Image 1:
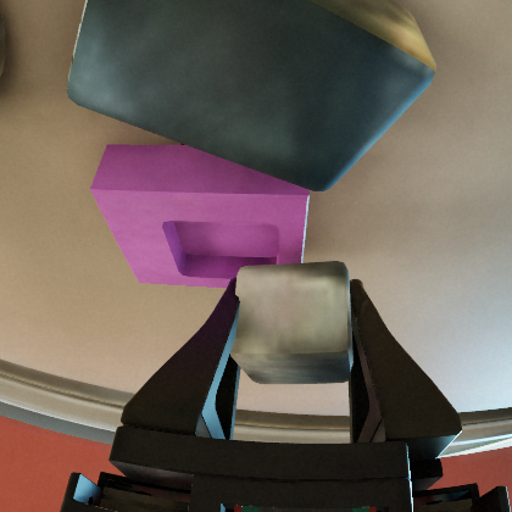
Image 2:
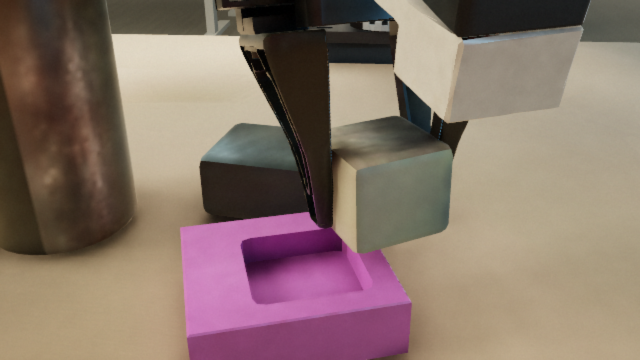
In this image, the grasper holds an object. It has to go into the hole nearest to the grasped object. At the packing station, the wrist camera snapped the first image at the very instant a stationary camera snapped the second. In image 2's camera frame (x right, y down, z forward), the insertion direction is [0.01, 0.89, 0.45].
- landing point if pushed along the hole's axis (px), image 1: (298, 255)
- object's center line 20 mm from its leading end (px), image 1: (296, 333)
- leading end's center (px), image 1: (298, 285)
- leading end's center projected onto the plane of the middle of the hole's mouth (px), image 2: (377, 251)
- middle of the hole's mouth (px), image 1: (224, 253)
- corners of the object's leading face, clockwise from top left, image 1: (238, 263), (345, 257), (349, 303), (260, 307)

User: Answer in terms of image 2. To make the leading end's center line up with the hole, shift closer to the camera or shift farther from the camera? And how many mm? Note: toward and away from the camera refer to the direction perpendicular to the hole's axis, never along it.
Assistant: 8.2 mm closer

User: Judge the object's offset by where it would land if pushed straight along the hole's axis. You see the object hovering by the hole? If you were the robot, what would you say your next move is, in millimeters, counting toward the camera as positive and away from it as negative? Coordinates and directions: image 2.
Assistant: +8.2 mm
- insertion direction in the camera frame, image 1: [0.03, -0.73, 0.68]

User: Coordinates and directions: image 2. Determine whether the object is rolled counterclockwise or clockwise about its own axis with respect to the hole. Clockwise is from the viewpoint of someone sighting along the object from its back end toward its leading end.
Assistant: counterclockwise

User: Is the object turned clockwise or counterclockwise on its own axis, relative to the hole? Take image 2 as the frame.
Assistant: counterclockwise
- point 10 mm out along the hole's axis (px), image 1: (221, 275)

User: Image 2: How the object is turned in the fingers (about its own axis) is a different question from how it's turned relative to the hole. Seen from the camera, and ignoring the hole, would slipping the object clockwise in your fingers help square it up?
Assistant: Yes

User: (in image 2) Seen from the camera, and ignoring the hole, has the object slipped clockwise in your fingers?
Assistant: No
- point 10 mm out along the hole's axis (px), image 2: (303, 240)

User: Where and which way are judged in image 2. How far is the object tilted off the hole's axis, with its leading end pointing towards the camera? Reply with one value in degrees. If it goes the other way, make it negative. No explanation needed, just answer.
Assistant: 0

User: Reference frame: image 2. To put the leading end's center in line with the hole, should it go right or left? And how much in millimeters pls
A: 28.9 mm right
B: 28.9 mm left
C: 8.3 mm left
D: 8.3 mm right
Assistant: B

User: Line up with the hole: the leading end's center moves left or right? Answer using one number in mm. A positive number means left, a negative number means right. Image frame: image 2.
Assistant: 28.9
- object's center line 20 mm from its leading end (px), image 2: (379, 175)

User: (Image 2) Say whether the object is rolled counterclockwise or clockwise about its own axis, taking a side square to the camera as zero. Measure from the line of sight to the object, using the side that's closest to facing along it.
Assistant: counterclockwise
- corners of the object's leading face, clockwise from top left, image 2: (313, 211), (397, 190), (448, 232), (356, 258)
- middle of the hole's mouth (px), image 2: (303, 262)
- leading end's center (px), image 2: (378, 221)
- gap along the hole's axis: 13.9 mm
